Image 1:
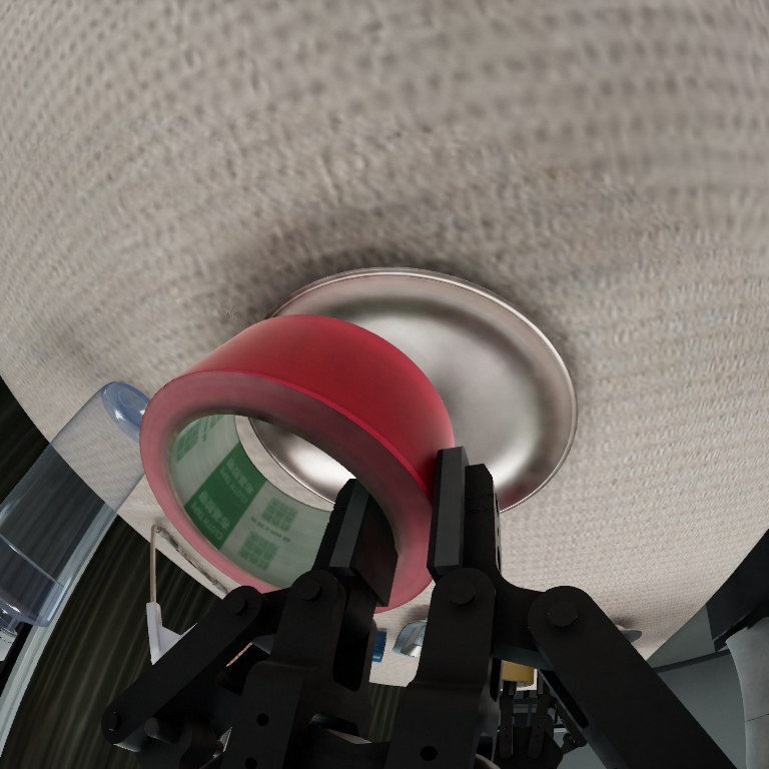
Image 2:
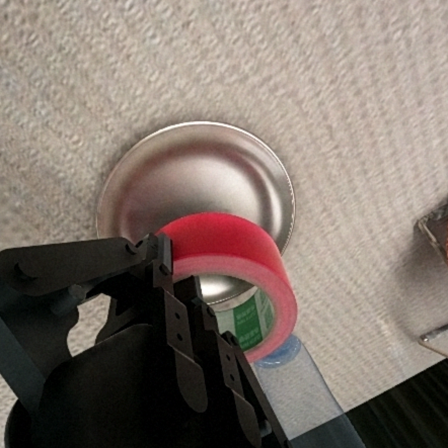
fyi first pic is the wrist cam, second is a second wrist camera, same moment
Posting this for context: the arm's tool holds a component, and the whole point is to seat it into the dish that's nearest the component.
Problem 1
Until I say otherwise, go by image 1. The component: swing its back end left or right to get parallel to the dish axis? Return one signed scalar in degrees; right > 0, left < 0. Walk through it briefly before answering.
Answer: Leading end at x=319, y=442
30 mm back along its center line: x=287, y=494
If it were straight, that would be at x=292, y=506
The difference has a component of 7.0 px left
At about 3.02 px/mm, that's 7.0 / 3.02 = 2.3 mm
Its back end leans asin(2.3 / 30) = 4° that way, so its leading end points right
=> 4
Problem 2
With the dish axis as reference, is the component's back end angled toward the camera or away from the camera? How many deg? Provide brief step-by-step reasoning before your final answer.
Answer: Leading end at x=319, y=442
30 mm back along its center line: x=287, y=494
If it were straight, that would be at x=292, y=506
The difference has a component of 8.1 px toward the camera
At about 1.5 px/mm, that's 8.1 / 1.5 = 5.4 mm
Its back end leans asin(5.4 / 30) = 10° that way, so its leading end points away from the camera
=> toward, 10°
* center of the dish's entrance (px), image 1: x=400, y=435
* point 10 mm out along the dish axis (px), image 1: x=396, y=454
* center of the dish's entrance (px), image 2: x=200, y=231
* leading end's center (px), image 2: x=210, y=276
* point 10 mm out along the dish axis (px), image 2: x=202, y=238
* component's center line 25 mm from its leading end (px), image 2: x=211, y=300
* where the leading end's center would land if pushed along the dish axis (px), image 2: x=207, y=266
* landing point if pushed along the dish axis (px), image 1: x=329, y=418
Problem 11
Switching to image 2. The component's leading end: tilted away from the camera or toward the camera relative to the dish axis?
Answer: toward
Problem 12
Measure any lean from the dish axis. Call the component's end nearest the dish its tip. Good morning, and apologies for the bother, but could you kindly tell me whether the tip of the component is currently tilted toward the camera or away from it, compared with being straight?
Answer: Toward
